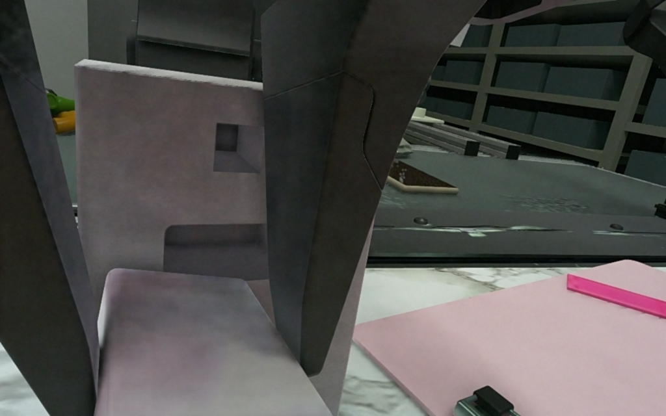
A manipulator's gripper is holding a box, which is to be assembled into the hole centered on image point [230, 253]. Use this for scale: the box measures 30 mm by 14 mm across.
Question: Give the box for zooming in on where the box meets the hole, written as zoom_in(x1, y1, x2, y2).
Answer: zoom_in(0, 6, 410, 416)
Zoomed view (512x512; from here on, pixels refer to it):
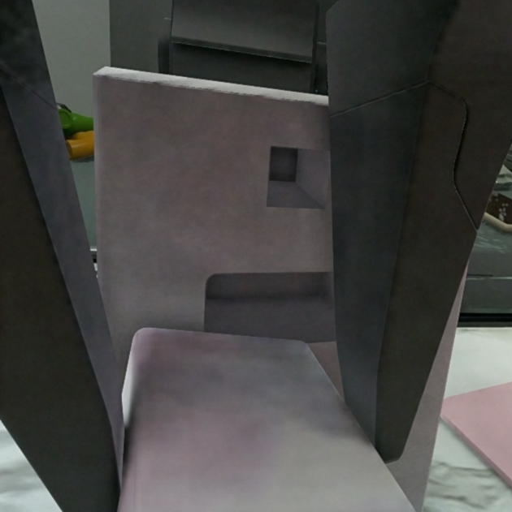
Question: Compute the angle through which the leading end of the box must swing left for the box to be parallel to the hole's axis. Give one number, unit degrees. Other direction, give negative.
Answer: -1
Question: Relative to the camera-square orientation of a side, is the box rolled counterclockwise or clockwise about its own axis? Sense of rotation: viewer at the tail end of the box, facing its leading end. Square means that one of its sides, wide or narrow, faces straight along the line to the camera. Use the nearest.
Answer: clockwise
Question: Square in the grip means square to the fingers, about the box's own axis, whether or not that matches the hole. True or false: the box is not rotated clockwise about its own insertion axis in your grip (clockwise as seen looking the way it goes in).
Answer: False
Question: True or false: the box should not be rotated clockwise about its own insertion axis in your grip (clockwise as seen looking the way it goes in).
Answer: True
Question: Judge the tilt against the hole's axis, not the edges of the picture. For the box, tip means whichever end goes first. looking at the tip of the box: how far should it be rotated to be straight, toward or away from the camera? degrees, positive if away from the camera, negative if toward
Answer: -4°
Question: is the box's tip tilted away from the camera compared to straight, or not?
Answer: yes
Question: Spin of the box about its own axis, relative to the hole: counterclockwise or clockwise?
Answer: clockwise
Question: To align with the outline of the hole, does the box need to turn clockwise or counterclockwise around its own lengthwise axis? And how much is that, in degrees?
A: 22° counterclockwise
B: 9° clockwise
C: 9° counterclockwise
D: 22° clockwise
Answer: C
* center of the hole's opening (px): (287,309)
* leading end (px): (220,367)
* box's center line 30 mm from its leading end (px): (246,463)
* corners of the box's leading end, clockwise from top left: (135,323), (307,338), (291,404), (121,399)
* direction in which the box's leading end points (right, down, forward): [-0.43, -0.25, 0.87]
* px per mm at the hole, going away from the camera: 4.3
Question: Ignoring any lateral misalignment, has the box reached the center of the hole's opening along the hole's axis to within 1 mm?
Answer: no
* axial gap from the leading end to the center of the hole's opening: 11.5 mm
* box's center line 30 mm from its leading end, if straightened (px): (246,478)
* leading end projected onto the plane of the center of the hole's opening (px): (213,338)
